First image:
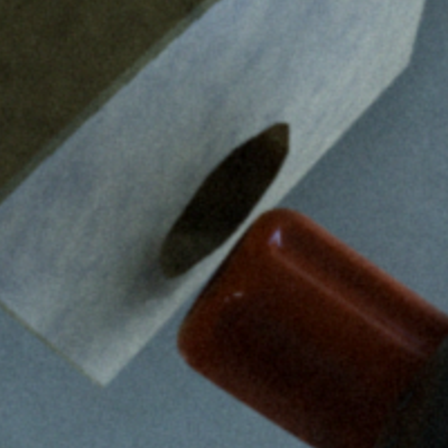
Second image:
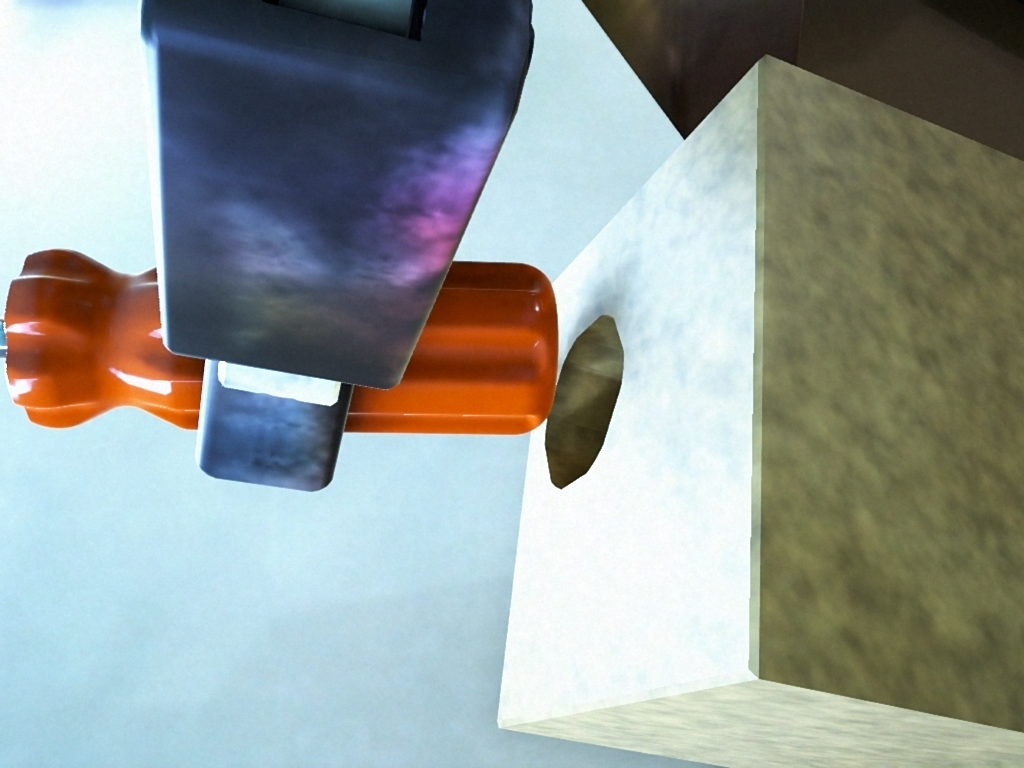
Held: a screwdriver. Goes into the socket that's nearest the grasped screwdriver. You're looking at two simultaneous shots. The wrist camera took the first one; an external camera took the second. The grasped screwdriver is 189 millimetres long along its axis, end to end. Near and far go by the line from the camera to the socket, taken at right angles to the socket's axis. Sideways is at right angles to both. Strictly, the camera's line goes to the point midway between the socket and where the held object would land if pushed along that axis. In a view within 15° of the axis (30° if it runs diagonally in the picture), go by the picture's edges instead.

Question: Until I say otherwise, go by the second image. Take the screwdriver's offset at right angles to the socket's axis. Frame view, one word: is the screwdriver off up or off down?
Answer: up
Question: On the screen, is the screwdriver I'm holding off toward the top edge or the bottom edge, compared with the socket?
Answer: top
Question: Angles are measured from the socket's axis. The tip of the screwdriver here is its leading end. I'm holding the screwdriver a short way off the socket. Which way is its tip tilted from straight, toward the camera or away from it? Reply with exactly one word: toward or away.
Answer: toward
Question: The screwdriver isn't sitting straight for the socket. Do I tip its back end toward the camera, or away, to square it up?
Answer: Toward
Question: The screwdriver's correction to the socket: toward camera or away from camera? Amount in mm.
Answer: Toward camera, 5.7 mm.
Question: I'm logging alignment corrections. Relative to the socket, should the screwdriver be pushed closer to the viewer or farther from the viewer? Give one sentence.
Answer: It should be pushed closer to the viewer.
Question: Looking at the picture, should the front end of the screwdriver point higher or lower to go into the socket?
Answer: lower
